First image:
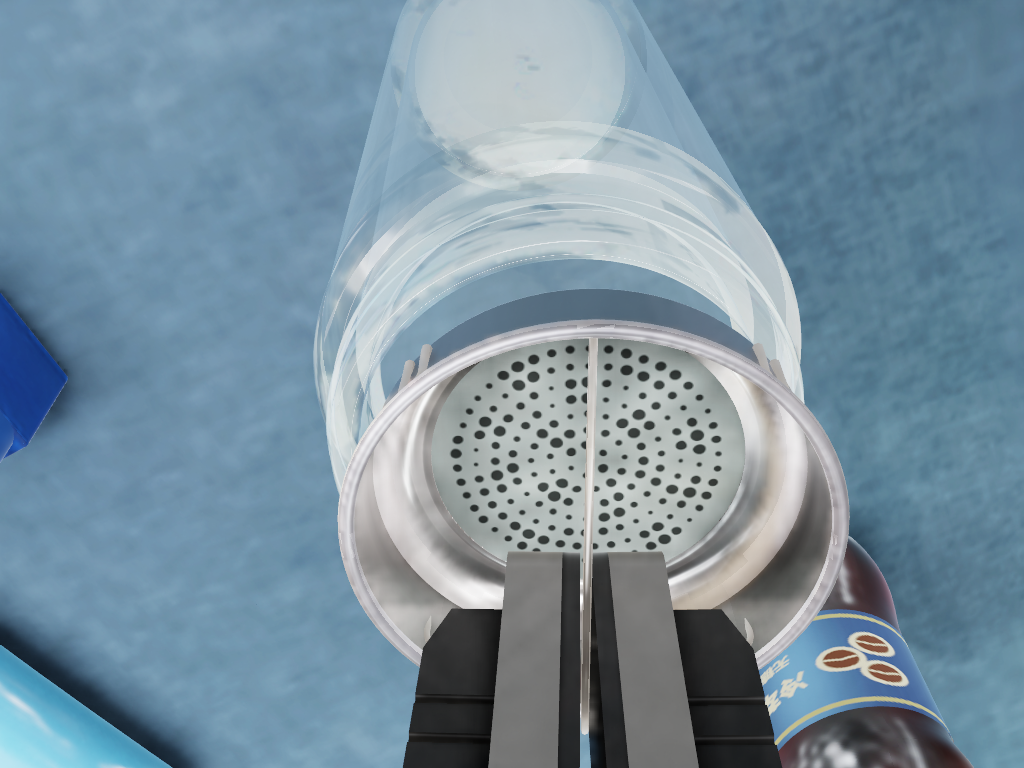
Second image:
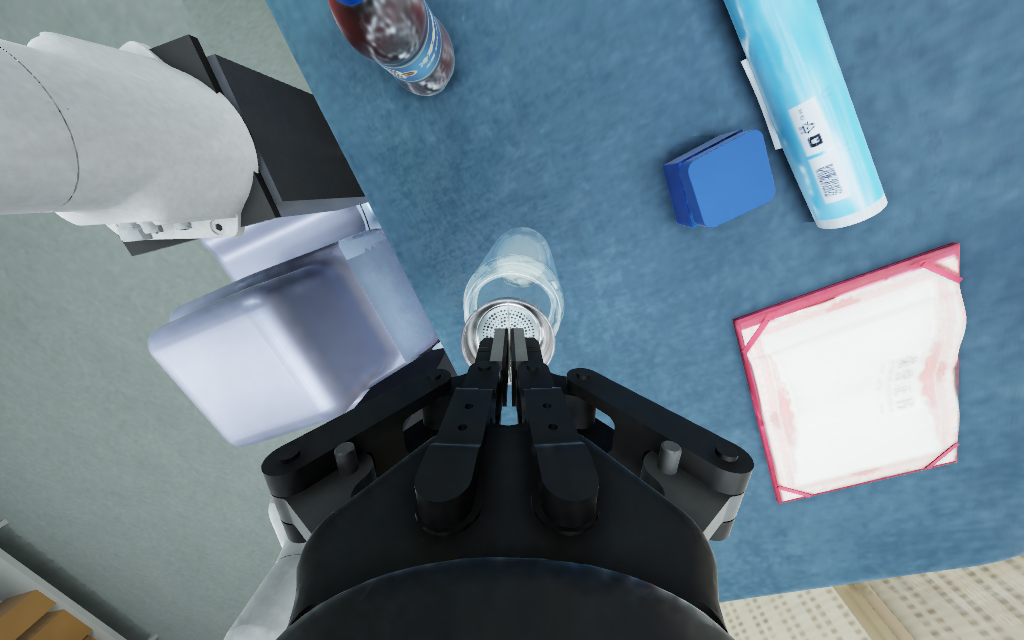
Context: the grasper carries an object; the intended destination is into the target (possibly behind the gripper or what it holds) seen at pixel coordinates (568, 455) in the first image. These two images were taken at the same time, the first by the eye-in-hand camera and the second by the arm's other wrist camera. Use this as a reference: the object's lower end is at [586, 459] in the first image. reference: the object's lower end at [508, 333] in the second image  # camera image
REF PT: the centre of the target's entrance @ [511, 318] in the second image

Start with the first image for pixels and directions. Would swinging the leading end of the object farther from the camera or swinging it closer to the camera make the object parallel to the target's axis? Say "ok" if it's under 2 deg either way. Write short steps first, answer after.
Leading end at [586, 459]
10 mm back along its center line: [589, 515]
If it were straight, that would be at [595, 513]
The difference has a component of 1.4 px farther from the camera
At about 7.55 px/mm, that's 1.4 / 7.55 = 0.2 mm
Its rear end leans asin(0.2 / 10) = 1° that way, so its leading end points closer to the camera
Final answer: ok
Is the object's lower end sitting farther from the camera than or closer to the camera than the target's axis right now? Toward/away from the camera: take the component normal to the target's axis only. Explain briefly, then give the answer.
The first image: leading end at [586, 459], target at [568, 455]
The second image: leading end at [508, 333], target at [511, 318]
Let g be the gap along the axis, d the offset away from the first image's camera, and s the offset to the right in the first image
s ≈ 2.0 mm
In the first image it looks 0.8 mm out along the axis: 0.57 g + 0.82 d - 0.01 s = 0.8
In the second image it looks 9.4 mm out along the axis: 0.38 g - 0.89 d + 0.27 s = 9.4
Solving: g = 9.8 mm, d = -5.8 mm
Final answer: Closer
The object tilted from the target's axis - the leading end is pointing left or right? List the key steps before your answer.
Leading end at [586, 459]
10 mm back along its center line: [589, 515]
If it were straight, that would be at [595, 513]
The difference has a component of 6.2 px left
At about 9.49 px/mm, that's 6.2 / 9.49 = 0.7 mm
Its rear end leans asin(0.7 / 10) = 4° that way, so its leading end points right
Final answer: Right
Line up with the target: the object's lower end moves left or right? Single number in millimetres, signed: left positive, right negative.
2.0
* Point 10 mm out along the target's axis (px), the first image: [575, 503]
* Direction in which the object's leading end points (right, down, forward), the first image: [0.03, -0.53, 0.85]
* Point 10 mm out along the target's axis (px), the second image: [510, 324]
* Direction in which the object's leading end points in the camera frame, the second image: [0.00, -0.35, 0.94]
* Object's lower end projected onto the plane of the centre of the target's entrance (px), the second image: [509, 327]
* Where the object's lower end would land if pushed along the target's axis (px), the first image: [578, 413]
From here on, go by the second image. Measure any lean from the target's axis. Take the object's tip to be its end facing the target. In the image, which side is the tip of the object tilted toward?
Left
